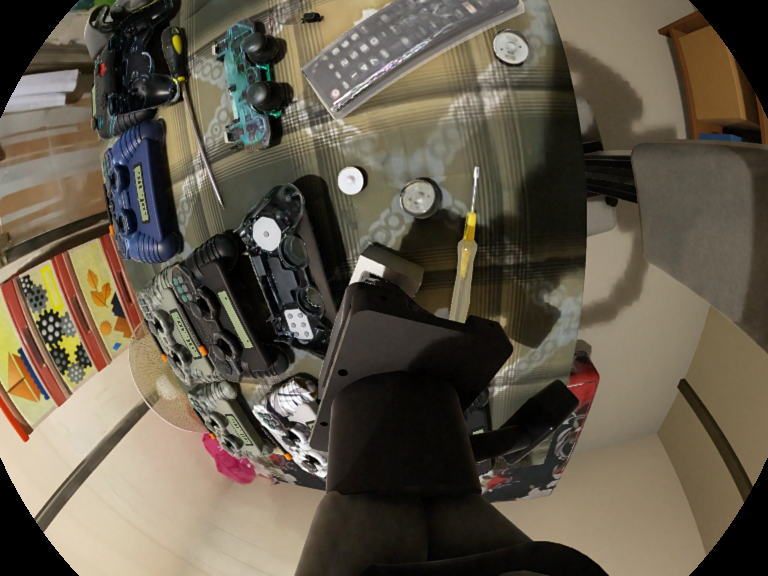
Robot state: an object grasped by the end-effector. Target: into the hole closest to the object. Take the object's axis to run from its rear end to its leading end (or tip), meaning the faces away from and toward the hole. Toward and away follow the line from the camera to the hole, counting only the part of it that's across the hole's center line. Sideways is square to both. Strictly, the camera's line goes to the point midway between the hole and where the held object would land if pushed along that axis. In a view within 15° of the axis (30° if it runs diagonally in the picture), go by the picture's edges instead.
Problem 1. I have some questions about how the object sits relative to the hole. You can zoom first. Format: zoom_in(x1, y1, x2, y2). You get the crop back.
zoom_in(330, 250, 430, 350)
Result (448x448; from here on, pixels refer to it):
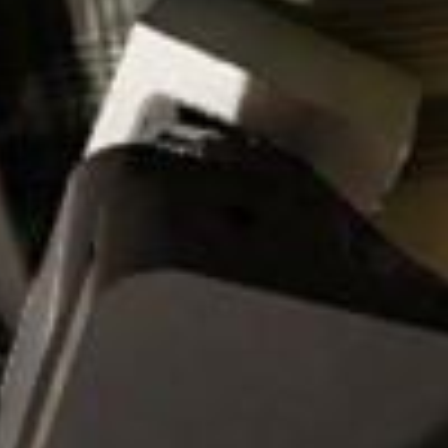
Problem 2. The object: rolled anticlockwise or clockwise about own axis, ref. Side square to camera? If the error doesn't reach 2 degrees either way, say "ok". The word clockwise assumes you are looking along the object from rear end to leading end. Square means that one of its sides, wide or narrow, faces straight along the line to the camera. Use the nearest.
anticlockwise
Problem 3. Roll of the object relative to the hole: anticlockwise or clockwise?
anticlockwise
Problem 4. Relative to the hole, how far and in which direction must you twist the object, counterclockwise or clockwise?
Twist it 14° clockwise.
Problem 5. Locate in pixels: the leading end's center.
(210, 161)
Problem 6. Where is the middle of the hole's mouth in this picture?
(200, 156)
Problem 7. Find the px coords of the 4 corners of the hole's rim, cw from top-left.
(154, 90), (279, 146), (245, 220), (124, 165)
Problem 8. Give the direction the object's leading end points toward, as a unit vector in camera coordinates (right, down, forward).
[0.20, -0.40, 0.89]
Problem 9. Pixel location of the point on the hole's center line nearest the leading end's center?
(200, 156)
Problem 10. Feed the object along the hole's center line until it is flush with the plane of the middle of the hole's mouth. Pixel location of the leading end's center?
(211, 160)
